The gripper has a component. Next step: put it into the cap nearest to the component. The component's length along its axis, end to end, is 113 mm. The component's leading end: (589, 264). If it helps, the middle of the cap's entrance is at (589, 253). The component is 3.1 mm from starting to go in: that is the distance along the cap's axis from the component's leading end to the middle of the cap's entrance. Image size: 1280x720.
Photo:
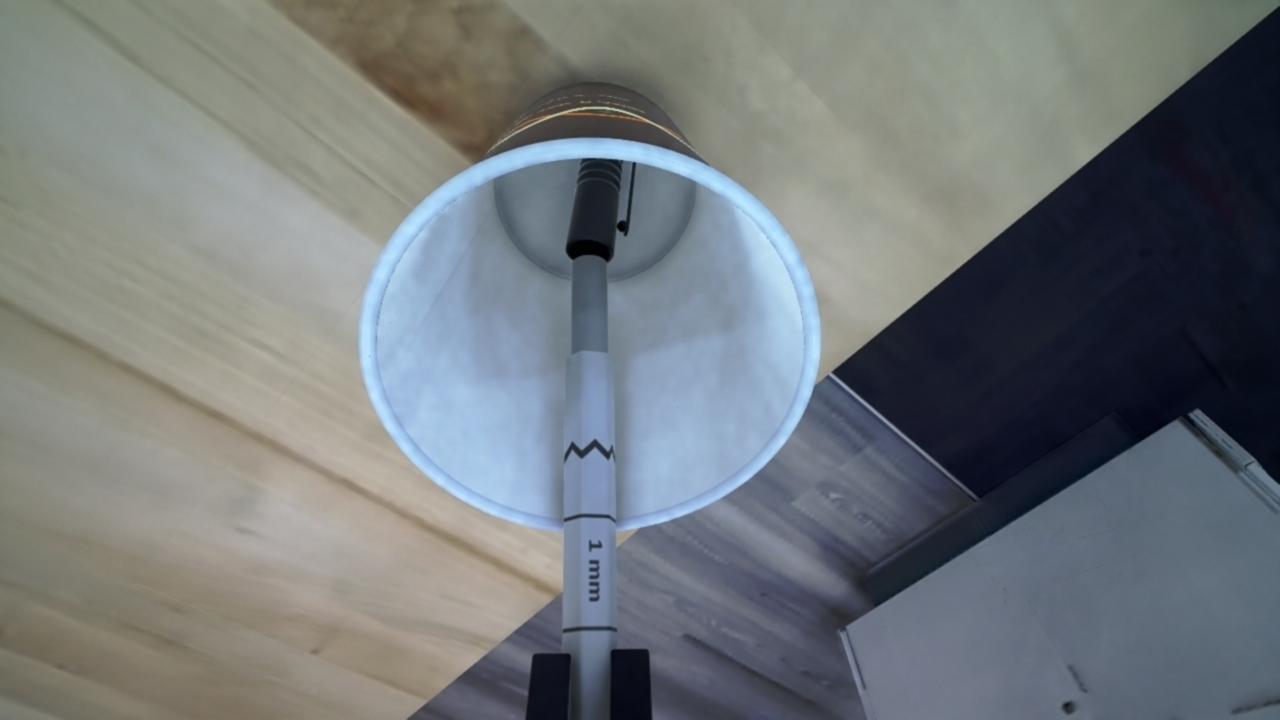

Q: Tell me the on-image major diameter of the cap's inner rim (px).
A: 41
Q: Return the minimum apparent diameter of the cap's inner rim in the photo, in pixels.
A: 22
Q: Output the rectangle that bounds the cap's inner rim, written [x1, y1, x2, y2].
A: [569, 241, 609, 264]
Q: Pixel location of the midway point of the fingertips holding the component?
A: (590, 689)
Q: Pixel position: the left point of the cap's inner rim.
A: (569, 250)
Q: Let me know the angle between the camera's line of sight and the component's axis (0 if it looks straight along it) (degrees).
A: 57.0
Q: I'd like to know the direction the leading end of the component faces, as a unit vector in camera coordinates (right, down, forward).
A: [-0.03, -0.90, 0.43]
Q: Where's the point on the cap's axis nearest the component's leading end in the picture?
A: (588, 263)
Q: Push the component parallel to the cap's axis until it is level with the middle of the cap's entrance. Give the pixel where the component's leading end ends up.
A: (590, 254)
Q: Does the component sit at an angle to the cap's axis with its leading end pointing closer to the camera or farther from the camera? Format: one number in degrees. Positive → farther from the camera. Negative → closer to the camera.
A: 1.0
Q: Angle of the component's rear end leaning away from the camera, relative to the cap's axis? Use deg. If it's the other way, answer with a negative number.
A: -1.0
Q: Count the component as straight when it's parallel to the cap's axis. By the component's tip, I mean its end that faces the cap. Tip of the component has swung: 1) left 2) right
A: 1
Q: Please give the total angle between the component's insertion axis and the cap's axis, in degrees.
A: 6.5
